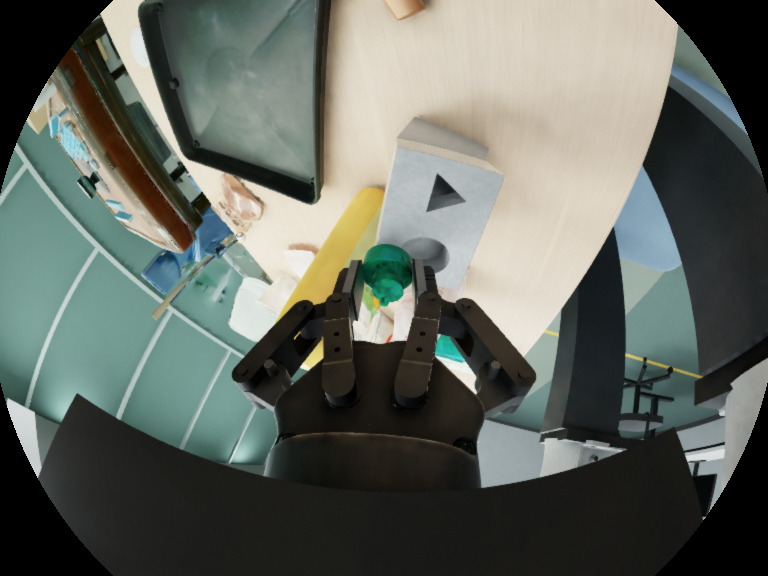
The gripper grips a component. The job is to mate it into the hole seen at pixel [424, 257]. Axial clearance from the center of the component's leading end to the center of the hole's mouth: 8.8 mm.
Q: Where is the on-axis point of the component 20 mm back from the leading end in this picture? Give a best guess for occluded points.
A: (387, 277)
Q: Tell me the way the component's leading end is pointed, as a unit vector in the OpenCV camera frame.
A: [0.02, -0.57, 0.82]
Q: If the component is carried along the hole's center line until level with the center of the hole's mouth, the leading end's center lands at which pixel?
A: (388, 255)
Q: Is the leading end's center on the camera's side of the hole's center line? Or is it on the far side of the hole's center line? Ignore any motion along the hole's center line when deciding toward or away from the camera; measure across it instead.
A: Camera's side
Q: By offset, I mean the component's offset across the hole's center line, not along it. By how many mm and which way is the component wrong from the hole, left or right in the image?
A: 27.0 mm left
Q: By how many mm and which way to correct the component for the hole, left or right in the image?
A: 27.0 mm right
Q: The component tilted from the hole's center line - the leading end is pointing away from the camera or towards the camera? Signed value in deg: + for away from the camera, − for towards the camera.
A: +4
